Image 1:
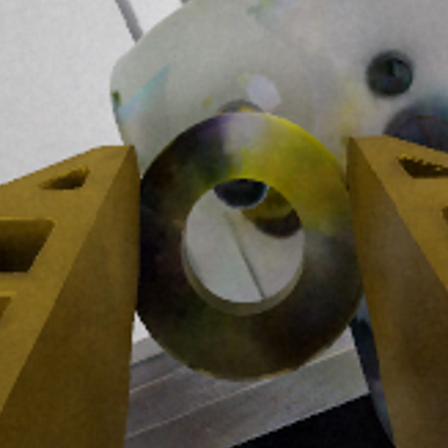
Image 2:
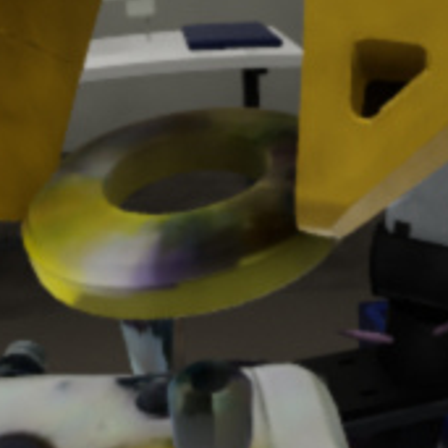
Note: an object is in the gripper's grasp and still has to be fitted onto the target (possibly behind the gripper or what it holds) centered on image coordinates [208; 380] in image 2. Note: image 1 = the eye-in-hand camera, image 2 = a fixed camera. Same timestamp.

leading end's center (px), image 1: (241,235)
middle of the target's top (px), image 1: (240,181)
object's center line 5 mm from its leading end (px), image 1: (241,244)
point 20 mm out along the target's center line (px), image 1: (239,226)
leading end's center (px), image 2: (194,212)
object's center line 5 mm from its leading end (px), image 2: (188,174)
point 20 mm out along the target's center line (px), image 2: (199,240)
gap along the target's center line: 24 mm
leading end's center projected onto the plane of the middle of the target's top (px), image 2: (206,380)
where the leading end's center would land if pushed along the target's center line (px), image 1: (241,180)
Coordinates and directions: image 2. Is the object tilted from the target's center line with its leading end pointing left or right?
right
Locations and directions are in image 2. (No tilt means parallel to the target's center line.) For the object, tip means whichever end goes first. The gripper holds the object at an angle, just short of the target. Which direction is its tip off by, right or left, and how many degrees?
Right, 4 degrees
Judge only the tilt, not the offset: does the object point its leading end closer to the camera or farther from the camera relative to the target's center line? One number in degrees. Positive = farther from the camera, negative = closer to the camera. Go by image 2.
+10
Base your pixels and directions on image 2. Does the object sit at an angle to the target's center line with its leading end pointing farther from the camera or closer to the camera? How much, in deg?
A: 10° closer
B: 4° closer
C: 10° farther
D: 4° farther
C
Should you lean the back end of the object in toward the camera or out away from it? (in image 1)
away
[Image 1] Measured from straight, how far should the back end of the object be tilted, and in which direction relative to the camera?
11°, away from the camera
